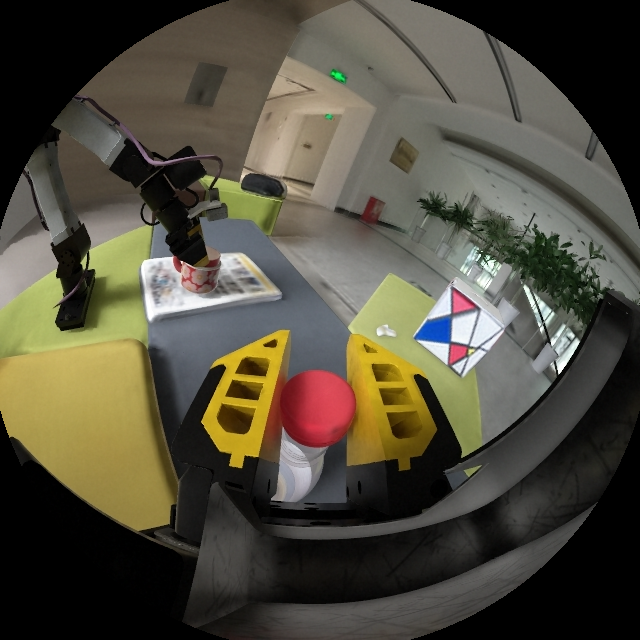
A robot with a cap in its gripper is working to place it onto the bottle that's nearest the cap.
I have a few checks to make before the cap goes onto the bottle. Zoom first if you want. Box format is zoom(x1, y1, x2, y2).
zoom(240, 370, 360, 490)
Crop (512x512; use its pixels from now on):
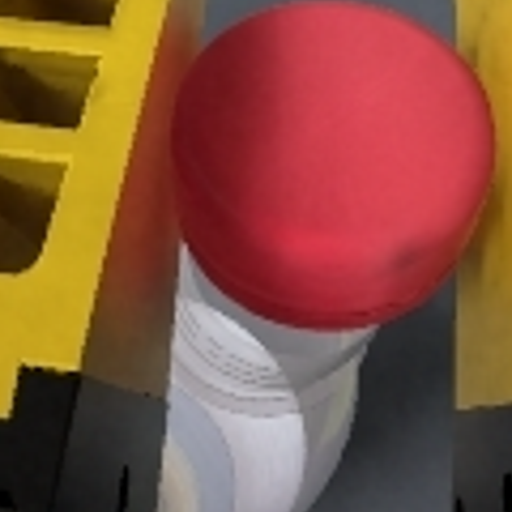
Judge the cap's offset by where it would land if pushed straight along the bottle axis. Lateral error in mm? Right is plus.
-3 mm
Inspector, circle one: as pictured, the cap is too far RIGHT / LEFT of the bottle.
Left
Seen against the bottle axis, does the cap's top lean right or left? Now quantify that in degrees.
Left, 15 degrees
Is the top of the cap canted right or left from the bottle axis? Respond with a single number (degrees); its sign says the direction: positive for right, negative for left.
-15
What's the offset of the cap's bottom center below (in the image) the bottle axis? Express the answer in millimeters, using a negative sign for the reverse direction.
+2
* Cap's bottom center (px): [324, 199]
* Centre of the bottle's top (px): [286, 266]
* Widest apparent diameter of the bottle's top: 223 px
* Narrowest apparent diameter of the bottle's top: 190 px
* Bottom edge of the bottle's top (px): [283, 370]
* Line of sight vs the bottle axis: 29 degrees
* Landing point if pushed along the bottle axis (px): [264, 278]
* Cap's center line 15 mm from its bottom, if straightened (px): [376, 129]
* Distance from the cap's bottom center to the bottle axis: 3 mm
